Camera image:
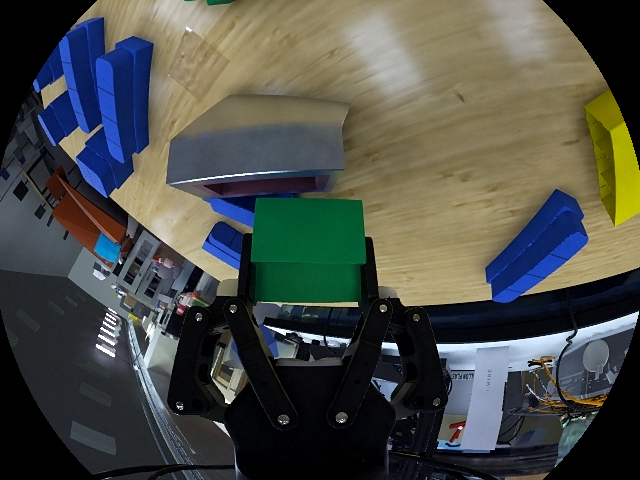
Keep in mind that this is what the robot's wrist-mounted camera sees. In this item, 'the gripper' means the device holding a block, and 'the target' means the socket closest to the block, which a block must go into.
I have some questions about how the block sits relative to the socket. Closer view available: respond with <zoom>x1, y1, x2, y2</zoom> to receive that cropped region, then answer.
<zoom>90, 130, 370, 410</zoom>
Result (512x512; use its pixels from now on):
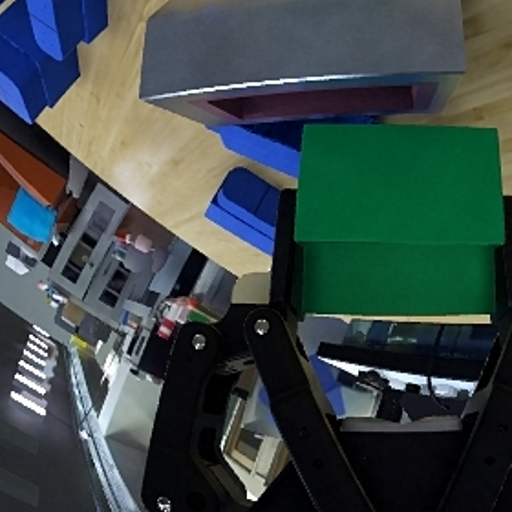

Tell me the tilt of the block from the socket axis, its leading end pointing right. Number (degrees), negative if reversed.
4

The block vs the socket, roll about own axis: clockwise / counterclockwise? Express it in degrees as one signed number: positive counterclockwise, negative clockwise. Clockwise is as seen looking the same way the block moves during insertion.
-1

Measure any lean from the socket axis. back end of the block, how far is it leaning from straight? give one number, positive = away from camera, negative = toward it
-16°

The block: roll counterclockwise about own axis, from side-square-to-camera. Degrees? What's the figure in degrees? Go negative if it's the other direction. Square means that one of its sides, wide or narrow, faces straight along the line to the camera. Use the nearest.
-2

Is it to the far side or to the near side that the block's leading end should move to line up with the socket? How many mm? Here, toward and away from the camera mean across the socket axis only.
Can't tell exactly from this view: probably between 18.0 mm to the near side and 7.0 mm to the near side. A closer look or another angle would help.

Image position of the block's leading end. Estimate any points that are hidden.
(399, 144)

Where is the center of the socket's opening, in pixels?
(316, 103)

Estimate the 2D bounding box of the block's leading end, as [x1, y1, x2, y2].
[302, 123, 498, 162]

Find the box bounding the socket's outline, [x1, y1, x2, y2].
[205, 85, 418, 120]

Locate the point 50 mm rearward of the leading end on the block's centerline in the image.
(398, 289)

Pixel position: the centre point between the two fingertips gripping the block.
(399, 196)

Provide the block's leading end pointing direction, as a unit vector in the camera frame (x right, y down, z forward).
[-0.01, -0.96, 0.27]

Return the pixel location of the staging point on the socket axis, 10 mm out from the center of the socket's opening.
(316, 134)

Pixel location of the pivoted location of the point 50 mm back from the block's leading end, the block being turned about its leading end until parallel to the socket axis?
(406, 286)

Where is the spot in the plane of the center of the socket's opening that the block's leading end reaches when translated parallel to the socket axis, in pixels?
(398, 108)

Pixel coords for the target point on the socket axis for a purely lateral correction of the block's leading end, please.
(317, 142)

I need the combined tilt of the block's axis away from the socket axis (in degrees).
17 degrees
